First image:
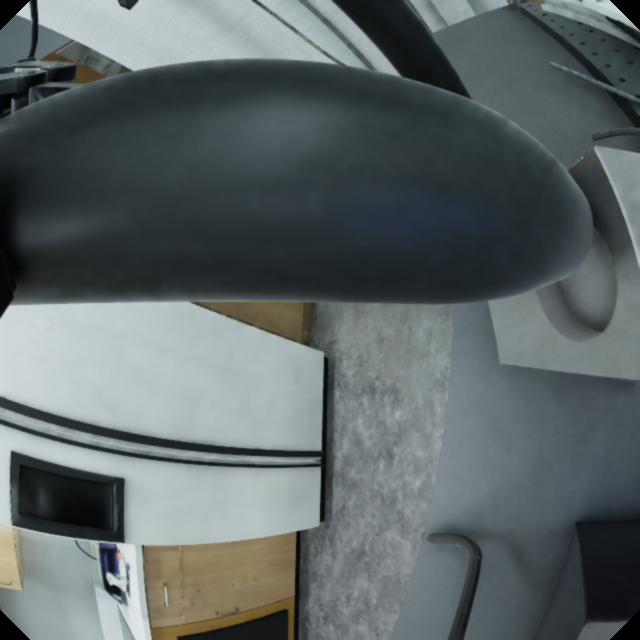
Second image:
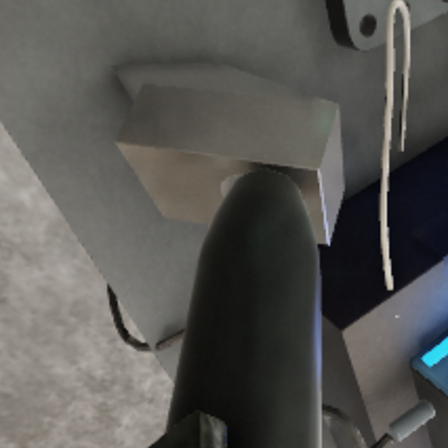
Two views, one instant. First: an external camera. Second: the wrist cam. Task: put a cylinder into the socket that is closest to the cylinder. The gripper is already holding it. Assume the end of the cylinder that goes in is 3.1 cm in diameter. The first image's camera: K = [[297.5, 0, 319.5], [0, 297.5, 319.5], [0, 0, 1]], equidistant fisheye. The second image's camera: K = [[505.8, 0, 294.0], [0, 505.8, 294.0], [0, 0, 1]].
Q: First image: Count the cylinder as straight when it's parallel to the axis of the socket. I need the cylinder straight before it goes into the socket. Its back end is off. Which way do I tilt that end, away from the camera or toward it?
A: Away from the camera.
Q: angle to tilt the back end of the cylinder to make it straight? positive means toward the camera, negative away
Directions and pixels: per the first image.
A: -13.3°
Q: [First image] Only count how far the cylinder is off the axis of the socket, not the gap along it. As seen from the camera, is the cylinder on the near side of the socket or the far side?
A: near
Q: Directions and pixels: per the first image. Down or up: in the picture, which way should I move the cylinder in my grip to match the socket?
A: down
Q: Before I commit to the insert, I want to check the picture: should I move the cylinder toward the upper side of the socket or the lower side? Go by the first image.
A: Move it toward the lower side in the picture.
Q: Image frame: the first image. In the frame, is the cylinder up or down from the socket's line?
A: It's up from the line in the frame.
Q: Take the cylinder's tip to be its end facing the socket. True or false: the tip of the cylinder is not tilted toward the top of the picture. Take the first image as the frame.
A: True
